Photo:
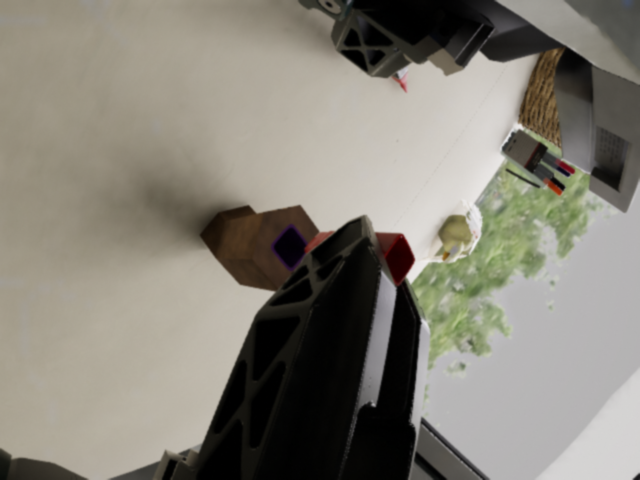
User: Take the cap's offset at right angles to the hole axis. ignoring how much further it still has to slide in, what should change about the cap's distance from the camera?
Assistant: make it farther
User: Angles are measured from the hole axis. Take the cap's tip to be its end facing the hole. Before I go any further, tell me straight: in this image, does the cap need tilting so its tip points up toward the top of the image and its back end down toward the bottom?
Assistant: No
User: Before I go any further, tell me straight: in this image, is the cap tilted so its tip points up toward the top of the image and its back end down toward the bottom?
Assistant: Yes
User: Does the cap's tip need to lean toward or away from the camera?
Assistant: It needs to lean toward the camera.
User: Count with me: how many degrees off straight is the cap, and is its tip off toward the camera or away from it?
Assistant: 3 degrees, away from the camera.
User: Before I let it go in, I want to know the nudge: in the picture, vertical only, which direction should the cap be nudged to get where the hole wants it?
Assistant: Up
